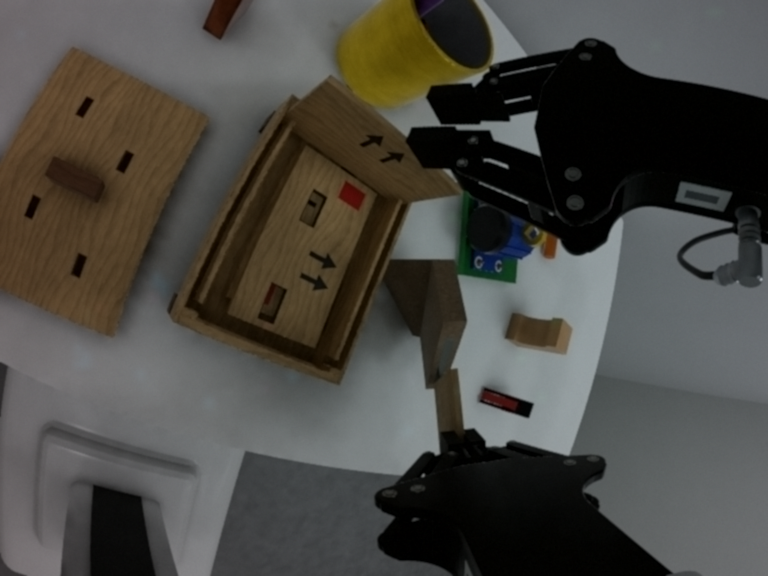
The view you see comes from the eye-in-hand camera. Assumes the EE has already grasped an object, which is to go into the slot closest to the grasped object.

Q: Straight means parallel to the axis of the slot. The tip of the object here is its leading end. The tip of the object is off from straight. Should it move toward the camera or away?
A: away
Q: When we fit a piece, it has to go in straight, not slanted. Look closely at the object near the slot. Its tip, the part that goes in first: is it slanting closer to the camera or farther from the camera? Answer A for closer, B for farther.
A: A
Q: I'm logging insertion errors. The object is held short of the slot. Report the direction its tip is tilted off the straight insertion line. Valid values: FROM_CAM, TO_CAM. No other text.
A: TO_CAM
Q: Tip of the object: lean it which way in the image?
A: Left
